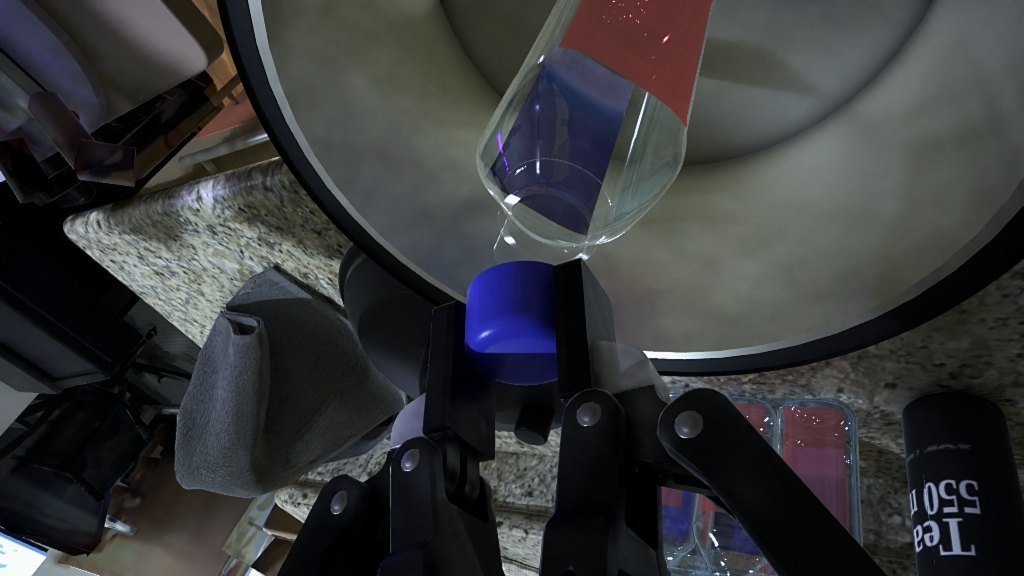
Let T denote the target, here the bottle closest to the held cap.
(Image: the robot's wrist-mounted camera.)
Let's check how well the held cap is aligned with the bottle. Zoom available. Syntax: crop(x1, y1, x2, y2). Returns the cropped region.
crop(420, 130, 670, 380)
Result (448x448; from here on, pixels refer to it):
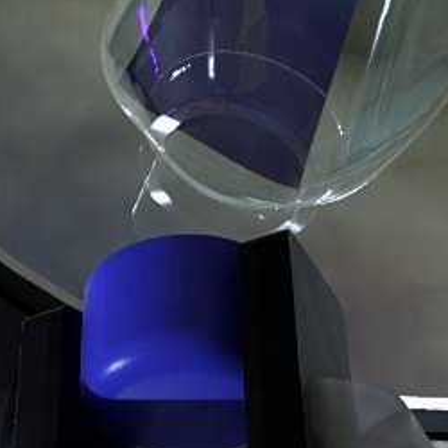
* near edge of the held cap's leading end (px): [212, 233]
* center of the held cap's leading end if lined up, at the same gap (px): [177, 313]
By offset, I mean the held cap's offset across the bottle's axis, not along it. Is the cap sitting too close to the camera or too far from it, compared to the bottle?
Too close
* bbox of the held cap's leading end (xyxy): [84, 231, 292, 358]
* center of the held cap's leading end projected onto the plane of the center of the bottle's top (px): [217, 223]
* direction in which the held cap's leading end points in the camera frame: [0.01, -0.79, 0.61]
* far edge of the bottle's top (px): [189, 282]
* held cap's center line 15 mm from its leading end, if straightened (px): [158, 379]
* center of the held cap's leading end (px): [188, 299]
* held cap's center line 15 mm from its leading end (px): [188, 384]
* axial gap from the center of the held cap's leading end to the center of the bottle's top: 16 mm
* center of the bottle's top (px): [206, 237]
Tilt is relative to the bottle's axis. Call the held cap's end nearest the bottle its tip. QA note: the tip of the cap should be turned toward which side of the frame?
Right
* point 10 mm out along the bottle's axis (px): [189, 283]
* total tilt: 16 degrees
